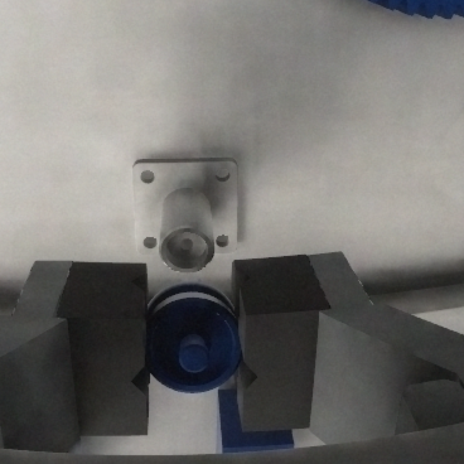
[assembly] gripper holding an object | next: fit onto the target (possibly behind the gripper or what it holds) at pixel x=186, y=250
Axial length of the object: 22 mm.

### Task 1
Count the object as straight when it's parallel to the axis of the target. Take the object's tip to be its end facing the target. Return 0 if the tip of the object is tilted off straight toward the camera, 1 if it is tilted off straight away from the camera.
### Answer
1
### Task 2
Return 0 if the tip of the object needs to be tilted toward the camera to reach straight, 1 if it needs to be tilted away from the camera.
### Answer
0
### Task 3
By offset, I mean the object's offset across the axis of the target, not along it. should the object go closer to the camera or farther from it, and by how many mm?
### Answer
closer to the camera, 9 mm
